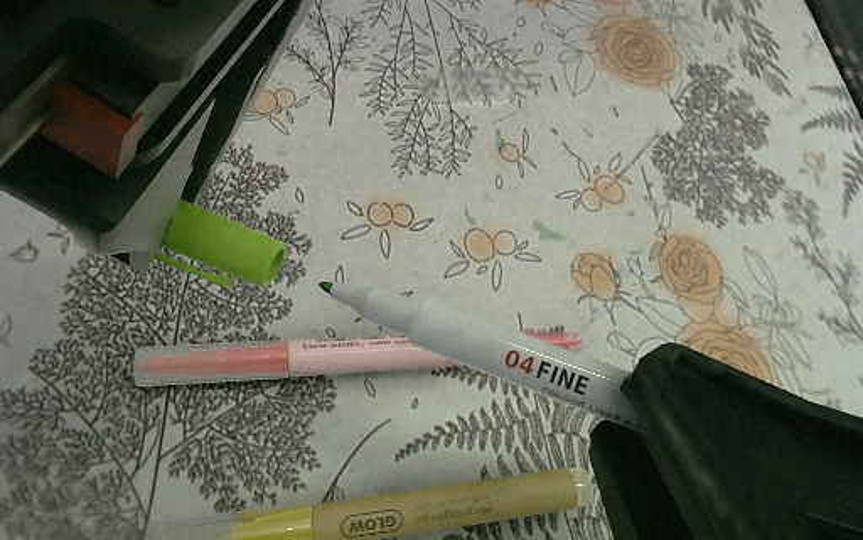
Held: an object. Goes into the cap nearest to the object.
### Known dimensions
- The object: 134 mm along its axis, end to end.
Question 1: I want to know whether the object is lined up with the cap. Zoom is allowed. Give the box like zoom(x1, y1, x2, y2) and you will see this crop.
zoom(220, 180, 460, 420)
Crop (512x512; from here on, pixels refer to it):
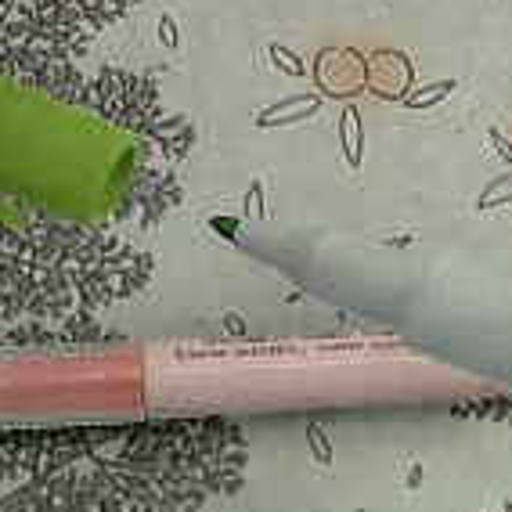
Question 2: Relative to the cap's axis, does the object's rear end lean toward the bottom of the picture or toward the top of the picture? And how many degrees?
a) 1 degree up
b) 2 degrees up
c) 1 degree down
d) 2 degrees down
b
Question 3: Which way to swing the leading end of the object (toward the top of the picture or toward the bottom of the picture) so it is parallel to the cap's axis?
Up
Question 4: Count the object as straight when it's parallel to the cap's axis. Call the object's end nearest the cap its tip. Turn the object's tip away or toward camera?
toward
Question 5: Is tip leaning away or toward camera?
away
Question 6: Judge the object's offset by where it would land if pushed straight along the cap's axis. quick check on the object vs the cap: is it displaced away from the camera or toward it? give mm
toward the camera, 3.4 mm
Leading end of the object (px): (209, 220)
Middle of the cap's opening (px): (115, 182)
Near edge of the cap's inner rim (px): (106, 178)
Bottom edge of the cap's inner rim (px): (98, 219)
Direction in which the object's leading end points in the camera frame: [-0.92, -0.33, 0.20]
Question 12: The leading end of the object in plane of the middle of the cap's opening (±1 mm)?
No
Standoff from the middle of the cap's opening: 11.2 mm
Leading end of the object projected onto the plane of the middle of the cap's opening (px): (108, 177)
